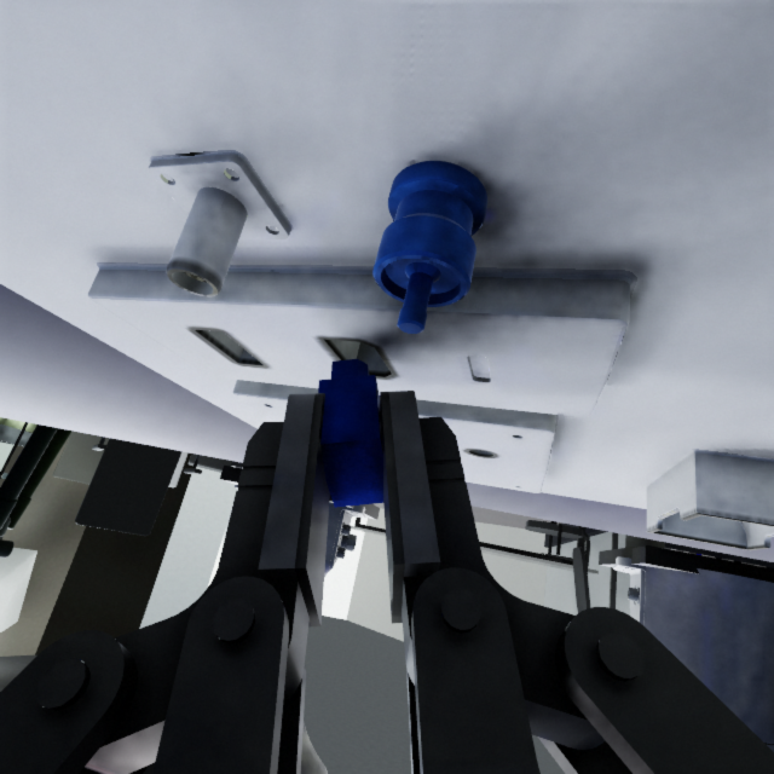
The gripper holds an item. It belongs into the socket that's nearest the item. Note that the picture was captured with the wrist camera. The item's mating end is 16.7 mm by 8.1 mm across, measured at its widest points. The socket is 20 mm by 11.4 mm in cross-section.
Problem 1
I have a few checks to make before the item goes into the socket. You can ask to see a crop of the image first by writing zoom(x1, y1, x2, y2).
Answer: zoom(230, 260, 460, 490)
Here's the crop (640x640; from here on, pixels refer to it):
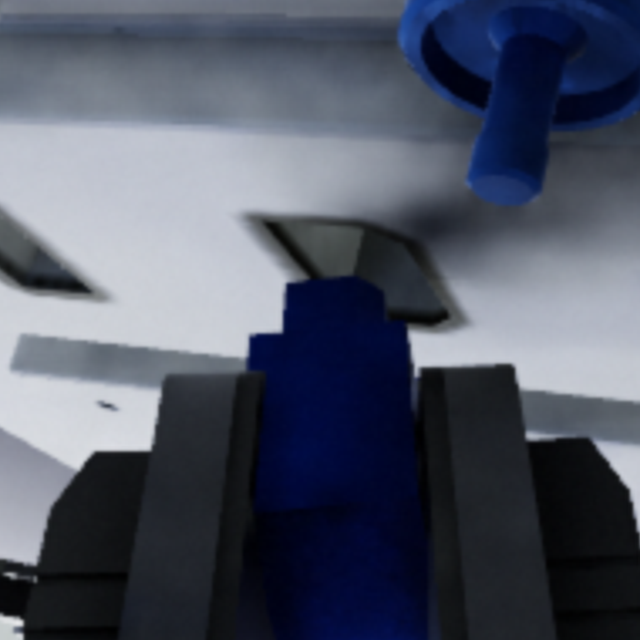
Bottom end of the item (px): (347, 351)
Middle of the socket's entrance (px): (365, 278)
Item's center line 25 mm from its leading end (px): (351, 592)
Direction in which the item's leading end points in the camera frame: [-0.06, -0.68, 0.73]
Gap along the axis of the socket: 7 mm
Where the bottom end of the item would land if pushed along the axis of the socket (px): (364, 278)
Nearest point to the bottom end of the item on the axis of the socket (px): (348, 351)

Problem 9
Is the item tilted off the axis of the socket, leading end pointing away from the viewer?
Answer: Yes

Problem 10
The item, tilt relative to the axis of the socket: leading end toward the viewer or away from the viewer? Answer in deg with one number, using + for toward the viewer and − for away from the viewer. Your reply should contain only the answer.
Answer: -30.0

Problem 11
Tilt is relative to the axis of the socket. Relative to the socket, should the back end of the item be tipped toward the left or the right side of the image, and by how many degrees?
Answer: Toward the left side, 9.8 degrees

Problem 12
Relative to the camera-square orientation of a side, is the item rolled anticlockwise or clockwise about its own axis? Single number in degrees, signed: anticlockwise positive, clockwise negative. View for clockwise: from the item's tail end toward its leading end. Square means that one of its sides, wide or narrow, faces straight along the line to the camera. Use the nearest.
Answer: 7.6

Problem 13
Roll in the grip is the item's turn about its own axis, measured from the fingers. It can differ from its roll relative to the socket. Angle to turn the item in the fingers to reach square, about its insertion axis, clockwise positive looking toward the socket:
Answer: +5.8°

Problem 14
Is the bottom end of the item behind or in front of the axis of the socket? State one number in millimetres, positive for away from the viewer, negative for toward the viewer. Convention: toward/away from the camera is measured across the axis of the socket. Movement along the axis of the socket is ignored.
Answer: 0

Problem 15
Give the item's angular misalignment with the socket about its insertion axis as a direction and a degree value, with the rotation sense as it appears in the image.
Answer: clockwise 8.2 deg

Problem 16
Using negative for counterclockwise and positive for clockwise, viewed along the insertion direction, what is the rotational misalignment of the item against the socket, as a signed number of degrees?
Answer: +8.2°
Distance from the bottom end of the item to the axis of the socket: 0 mm
